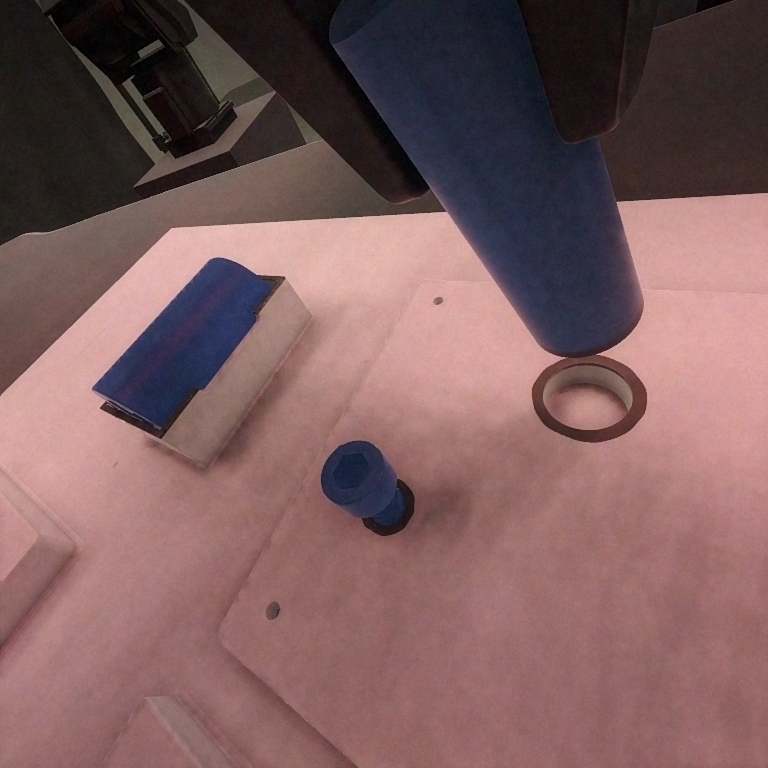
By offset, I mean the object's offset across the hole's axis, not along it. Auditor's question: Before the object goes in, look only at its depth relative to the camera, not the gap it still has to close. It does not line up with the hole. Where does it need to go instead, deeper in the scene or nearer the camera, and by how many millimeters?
Deeper in the scene, 3.4 mm
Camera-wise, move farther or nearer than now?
Farther
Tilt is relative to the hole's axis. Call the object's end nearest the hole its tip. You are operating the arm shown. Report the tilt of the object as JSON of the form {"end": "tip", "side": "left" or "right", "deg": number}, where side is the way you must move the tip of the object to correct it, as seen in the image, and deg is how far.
{"end": "tip", "side": "left", "deg": 14.5}
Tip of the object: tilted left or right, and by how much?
Right by 14.5°
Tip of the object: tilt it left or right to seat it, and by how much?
Left by 14.5°
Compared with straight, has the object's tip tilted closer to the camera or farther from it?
Farther from the camera.
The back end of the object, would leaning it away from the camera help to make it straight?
Yes
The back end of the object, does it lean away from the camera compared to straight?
No
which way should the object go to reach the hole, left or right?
right
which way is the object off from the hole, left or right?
left
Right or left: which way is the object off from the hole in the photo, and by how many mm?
Left, 0.8 mm
